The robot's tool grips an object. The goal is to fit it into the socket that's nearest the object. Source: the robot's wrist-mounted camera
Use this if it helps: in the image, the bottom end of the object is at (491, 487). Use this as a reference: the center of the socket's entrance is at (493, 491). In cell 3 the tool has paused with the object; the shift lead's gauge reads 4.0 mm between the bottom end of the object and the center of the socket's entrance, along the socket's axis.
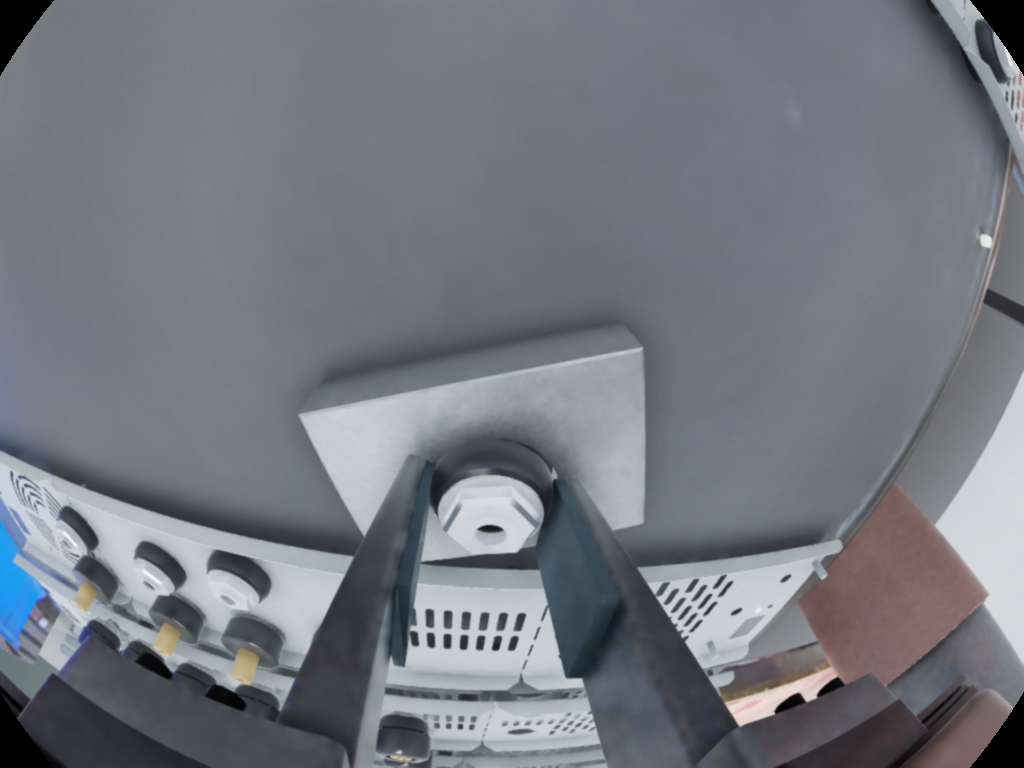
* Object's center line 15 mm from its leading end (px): (490, 535)
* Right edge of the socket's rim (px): (558, 488)
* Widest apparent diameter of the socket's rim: 129 px
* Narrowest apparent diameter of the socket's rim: 95 px
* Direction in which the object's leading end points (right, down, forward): [-0.02, -0.49, 0.87]
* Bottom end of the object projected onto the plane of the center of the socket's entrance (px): (491, 477)
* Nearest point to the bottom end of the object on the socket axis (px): (494, 501)

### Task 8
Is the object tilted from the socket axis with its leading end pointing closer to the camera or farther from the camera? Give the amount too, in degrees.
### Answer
Closer, 1°

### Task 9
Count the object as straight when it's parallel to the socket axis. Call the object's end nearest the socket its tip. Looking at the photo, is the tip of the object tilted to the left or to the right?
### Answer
To the right.

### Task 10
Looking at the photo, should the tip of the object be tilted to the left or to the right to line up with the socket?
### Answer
To the left.

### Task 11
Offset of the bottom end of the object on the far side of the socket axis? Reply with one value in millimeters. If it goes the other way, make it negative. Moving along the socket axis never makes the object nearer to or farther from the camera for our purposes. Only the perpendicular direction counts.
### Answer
-4.8

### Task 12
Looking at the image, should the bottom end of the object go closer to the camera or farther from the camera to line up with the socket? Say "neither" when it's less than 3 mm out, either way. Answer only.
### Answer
Farther
